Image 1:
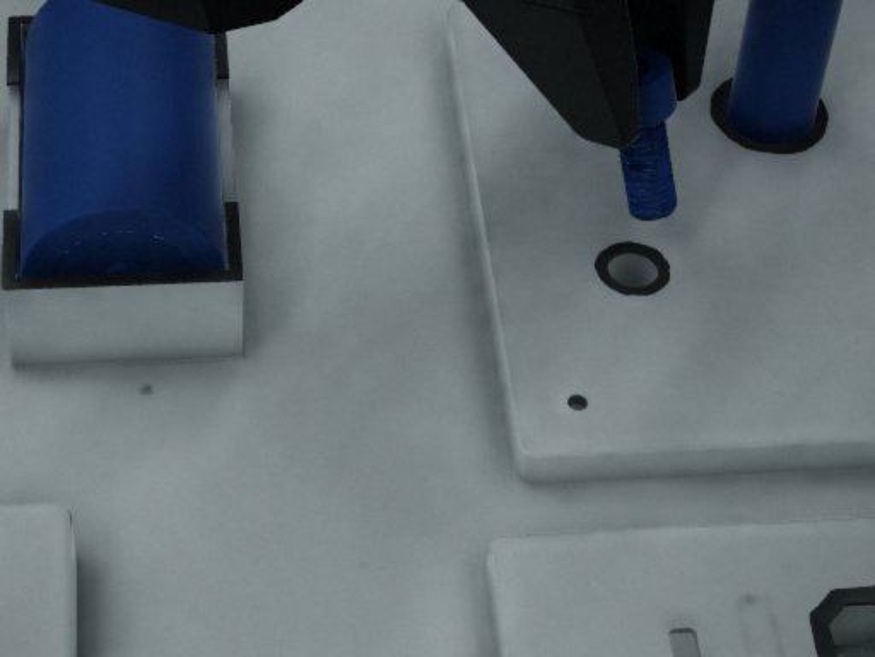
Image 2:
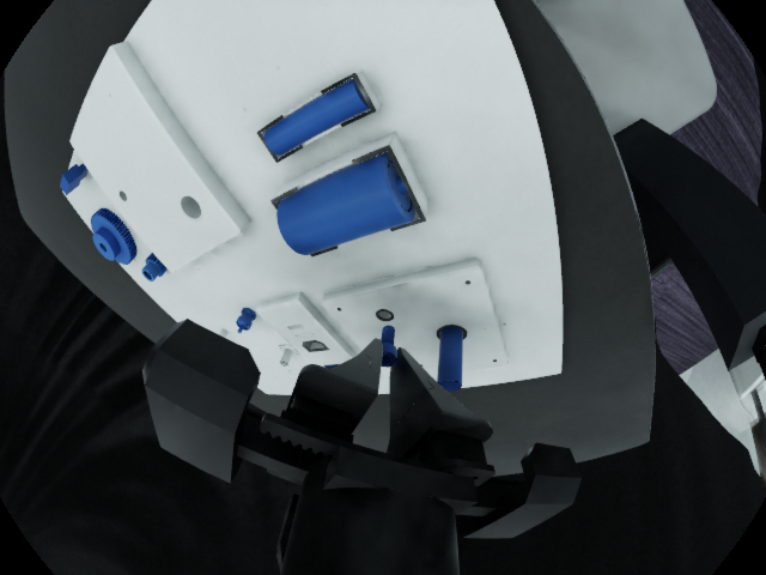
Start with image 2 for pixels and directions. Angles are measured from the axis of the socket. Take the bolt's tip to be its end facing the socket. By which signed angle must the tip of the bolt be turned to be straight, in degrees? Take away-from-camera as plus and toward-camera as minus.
-17°
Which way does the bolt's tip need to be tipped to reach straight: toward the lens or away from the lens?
Toward the lens, by 17°.
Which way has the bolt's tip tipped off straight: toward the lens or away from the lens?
Away from the lens, by 17°.
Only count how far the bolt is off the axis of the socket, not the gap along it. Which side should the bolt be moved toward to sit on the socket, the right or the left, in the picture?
left
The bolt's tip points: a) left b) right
a
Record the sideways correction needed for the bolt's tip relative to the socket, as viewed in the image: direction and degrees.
Right, 3°
